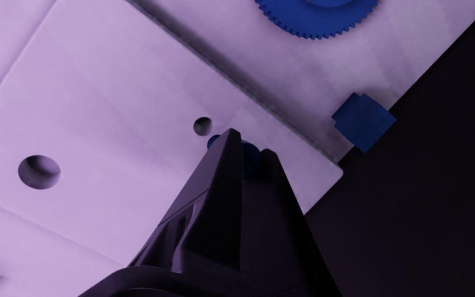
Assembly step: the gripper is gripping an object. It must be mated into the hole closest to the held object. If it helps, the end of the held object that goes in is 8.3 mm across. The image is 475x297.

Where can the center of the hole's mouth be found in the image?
[203, 126]
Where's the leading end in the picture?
[216, 144]
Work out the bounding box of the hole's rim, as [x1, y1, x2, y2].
[193, 117, 213, 135]
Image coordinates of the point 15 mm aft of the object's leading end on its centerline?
[230, 152]
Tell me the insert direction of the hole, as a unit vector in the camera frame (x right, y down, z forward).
[-0.20, -0.44, 0.88]
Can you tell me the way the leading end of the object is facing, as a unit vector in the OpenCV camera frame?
[-0.38, -0.20, 0.90]
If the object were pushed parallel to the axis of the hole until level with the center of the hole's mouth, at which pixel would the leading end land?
[208, 122]
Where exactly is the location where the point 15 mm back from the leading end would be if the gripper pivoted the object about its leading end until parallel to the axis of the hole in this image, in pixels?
[222, 162]
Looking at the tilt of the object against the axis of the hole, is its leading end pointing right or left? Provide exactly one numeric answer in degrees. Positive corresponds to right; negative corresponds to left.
-14
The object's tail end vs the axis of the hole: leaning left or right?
Right
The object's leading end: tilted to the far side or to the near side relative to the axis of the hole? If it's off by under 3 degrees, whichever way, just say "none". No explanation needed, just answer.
Far side
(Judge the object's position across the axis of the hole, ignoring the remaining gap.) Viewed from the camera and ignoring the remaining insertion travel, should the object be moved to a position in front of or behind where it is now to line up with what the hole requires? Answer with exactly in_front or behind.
behind
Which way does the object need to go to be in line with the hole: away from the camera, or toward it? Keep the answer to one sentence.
It needs to go away from the camera.
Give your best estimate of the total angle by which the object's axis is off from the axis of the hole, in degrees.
17
